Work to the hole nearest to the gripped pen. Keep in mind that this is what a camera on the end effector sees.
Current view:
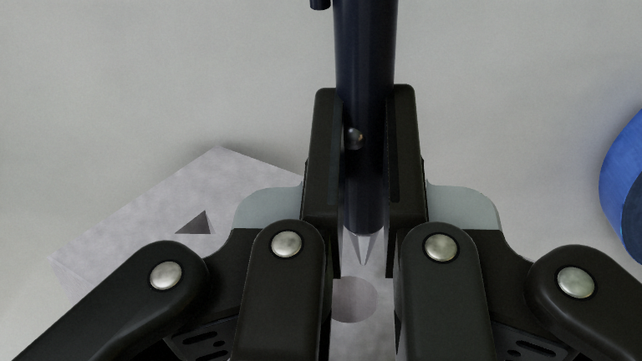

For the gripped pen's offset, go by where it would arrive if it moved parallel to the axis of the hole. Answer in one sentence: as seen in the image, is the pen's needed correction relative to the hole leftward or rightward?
Its needed correction is leftward.
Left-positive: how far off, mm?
-4 mm
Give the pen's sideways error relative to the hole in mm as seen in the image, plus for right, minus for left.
+4 mm
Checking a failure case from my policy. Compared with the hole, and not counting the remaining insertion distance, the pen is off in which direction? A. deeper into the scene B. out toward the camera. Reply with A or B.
A
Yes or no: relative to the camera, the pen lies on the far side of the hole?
Yes
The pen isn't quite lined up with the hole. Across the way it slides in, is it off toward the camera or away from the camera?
away
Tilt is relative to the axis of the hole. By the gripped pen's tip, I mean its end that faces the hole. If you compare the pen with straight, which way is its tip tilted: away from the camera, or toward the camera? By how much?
Away from the camera, 7 degrees
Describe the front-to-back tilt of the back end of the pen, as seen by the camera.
Leaning toward the camera
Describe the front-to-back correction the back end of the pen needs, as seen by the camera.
Leaning away from the camera
